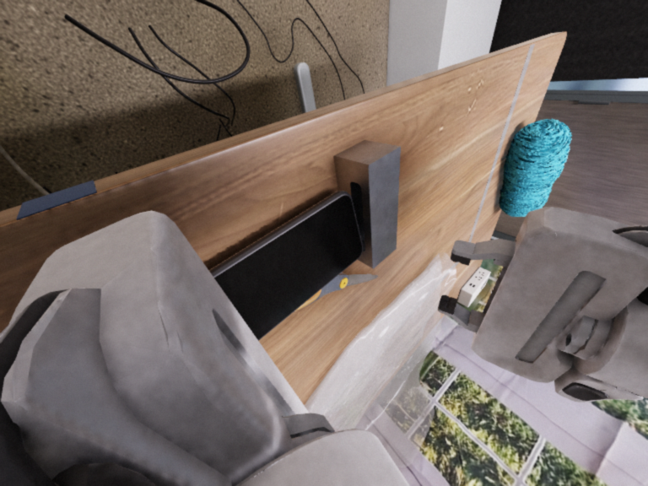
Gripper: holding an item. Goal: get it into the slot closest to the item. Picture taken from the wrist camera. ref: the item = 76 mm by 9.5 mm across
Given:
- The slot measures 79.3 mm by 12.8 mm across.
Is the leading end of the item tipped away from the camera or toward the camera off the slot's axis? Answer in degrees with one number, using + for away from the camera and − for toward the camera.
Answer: -1
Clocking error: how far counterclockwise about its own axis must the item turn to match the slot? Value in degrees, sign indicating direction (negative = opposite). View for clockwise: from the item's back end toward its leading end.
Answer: -9
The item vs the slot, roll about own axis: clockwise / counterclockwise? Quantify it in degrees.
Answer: Counterclockwise, 9 deg
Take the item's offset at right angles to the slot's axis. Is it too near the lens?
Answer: No
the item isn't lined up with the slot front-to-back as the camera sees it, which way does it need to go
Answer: forward, toward the camera
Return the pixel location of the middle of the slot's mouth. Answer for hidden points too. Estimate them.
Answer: x=358, y=220
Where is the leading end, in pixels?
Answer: x=355, y=222
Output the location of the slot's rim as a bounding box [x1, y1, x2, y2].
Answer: [350, 181, 365, 251]
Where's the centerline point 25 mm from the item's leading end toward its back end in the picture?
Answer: x=337, y=235
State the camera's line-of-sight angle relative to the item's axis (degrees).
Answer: 56 deg
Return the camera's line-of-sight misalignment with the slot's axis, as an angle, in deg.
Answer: 55 deg
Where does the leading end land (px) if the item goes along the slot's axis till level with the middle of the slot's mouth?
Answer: x=356, y=221
